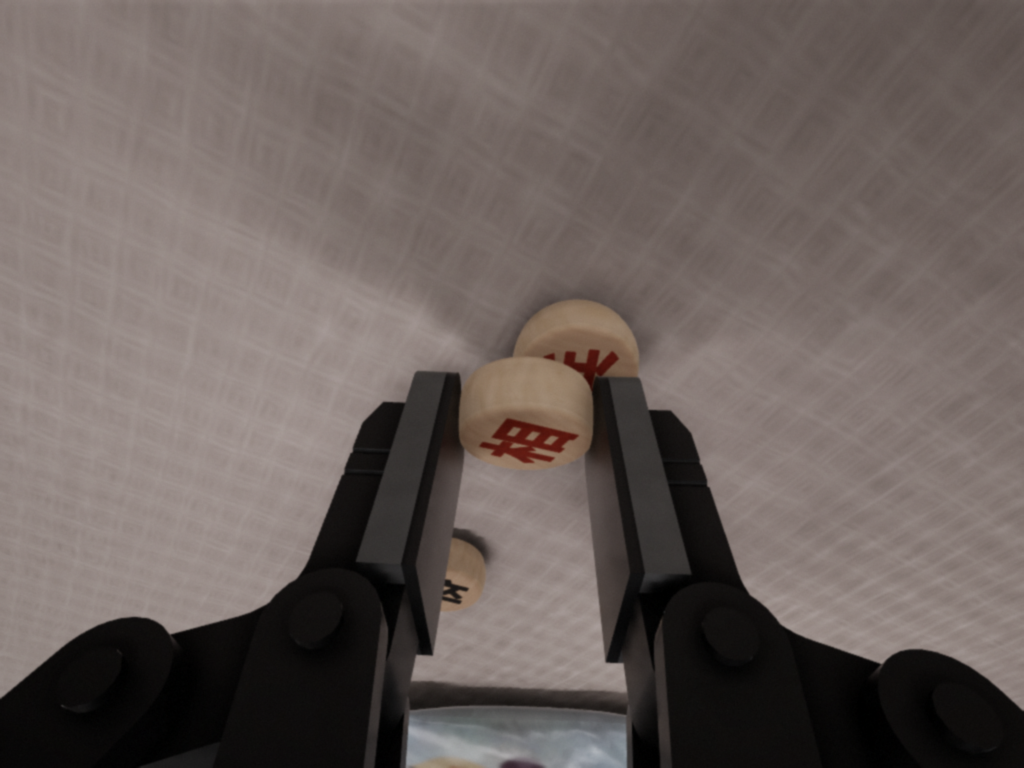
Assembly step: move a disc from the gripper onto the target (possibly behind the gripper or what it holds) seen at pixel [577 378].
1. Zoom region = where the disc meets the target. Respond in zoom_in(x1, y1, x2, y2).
zoom_in(410, 200, 840, 630)
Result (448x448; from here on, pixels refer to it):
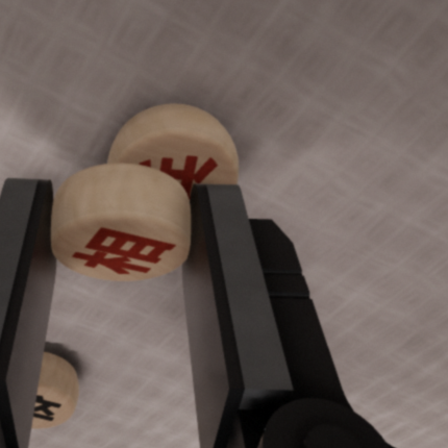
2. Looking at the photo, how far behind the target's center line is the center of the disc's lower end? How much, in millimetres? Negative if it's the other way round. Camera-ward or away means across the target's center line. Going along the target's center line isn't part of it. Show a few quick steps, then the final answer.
Leading end at (121, 199), target at (174, 186)
Gap along the axis ≈ 4.6 mm
Pushed straight on, it lands at (121, 183)
Its miss has a component of 5.7 px toward the viewer
Scale that way ≈ 4.37 px/mm
Offset = 5.7 / 4.37 = 1.3 mm
Final answer: -1.3
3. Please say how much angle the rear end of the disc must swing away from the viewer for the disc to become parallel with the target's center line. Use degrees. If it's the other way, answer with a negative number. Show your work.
If it were straight, the disc would be seen about 39° from end-on
It's seen about 57° from end-on
Its rear end leans 57 - 39 = 18° away from the viewer, so its leading end points toward the viewer
Final answer: -18
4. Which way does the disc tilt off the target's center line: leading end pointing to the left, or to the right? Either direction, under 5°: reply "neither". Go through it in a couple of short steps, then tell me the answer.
Leading end at (121, 199)
10 mm back along its center line: (120, 250)
If it were straight, that would be at (121, 238)
The difference has a component of 2.3 px to the left
At about 6.12 px/mm, that's 2.3 / 6.12 = 0.4 mm
Its rear end leans asin(0.4 / 10) = 2° that way, so its leading end points to the right
Final answer: neither
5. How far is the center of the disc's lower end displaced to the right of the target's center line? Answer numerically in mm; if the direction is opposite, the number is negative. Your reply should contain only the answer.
-9.5
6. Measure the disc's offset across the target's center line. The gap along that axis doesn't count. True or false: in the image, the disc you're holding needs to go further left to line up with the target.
False
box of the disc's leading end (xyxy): [55, 158, 188, 232]
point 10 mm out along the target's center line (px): (178, 222)
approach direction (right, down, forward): [0.03, -0.61, 0.79]
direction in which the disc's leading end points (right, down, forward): [0.04, -0.83, 0.56]
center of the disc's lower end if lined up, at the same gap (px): (176, 202)
